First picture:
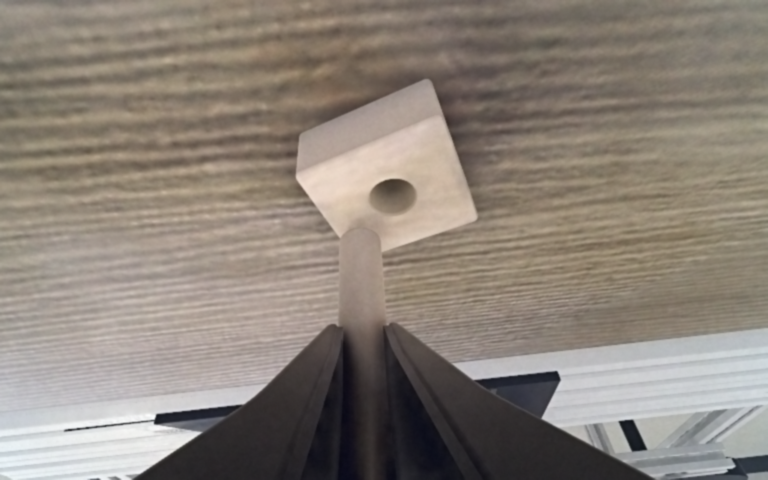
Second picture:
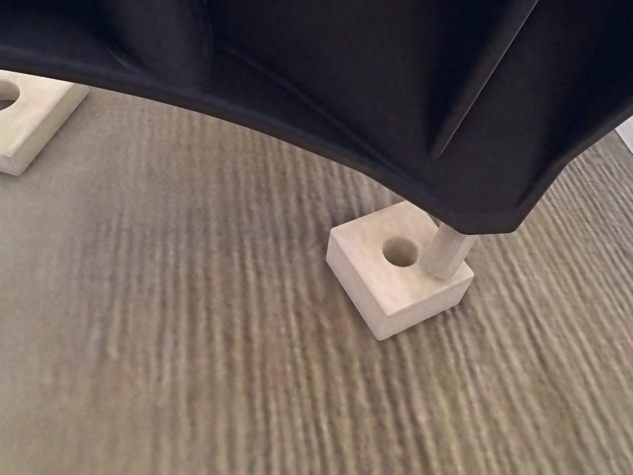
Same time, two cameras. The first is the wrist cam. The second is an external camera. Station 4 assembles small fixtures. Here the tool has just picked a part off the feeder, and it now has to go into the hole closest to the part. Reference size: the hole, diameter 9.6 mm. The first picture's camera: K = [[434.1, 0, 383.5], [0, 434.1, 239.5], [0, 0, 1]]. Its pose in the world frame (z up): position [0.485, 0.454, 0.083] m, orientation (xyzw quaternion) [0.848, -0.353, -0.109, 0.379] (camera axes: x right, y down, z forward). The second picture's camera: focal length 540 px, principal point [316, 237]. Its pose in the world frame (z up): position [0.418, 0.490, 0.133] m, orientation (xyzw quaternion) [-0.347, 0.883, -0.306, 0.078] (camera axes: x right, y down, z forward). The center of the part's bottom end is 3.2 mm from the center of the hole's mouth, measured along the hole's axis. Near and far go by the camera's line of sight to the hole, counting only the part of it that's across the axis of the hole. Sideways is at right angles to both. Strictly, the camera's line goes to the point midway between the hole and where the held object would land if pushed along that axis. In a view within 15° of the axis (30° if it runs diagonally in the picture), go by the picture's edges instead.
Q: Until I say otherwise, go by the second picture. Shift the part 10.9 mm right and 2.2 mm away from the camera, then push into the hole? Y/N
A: No. That move goes the wrong way. Shift the part 10.9 mm left and 2.2 mm away from the camera. Then slide it straight in.
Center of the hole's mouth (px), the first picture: [393, 199]
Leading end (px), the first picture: [360, 240]
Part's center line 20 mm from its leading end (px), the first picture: [361, 320]
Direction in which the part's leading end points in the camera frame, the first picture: [-0.05, -0.73, 0.68]
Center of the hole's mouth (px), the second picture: [401, 250]
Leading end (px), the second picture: [440, 265]
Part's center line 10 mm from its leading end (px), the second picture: [451, 243]
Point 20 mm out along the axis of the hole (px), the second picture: [417, 202]
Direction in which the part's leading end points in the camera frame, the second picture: [-0.09, 0.57, 0.82]
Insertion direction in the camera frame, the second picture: [-0.08, 0.60, 0.80]
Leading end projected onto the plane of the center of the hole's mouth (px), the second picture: [437, 272]
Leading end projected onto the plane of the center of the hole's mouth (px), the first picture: [359, 230]
